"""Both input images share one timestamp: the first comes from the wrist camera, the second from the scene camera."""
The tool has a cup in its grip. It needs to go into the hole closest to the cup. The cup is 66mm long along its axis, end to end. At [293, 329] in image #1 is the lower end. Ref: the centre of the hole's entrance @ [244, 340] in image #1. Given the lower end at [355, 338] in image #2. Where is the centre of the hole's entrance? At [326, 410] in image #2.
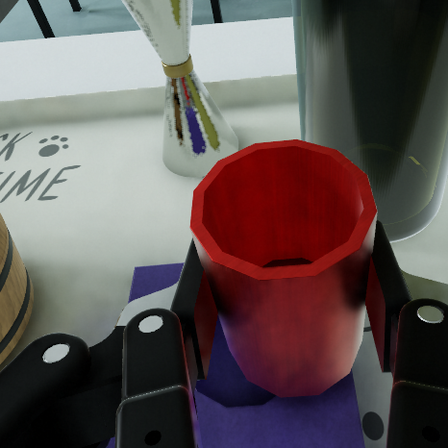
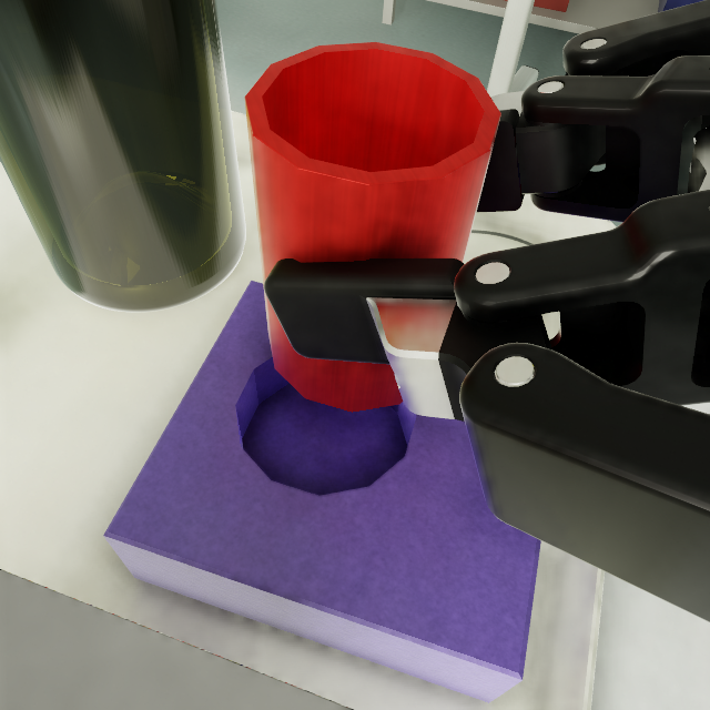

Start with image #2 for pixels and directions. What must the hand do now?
Move the cup 7 mm left and 17 mm to the near side. Then slide it straight in.
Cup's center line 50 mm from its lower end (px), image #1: [284, 239]
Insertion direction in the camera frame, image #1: [0.11, 0.71, 0.70]
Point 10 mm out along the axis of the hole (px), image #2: [326, 389]
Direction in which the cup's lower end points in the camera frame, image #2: [-0.05, 0.61, 0.79]
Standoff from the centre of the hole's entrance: 9 mm
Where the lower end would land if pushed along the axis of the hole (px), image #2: [354, 358]
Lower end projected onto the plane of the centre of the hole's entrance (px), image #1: [295, 340]

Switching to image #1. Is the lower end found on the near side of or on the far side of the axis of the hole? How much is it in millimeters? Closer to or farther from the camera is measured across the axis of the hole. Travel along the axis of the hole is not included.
Near side, 4 mm

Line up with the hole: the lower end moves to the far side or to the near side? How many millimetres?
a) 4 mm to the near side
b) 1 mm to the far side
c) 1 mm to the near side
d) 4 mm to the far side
d

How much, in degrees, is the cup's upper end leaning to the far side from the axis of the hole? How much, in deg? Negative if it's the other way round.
0
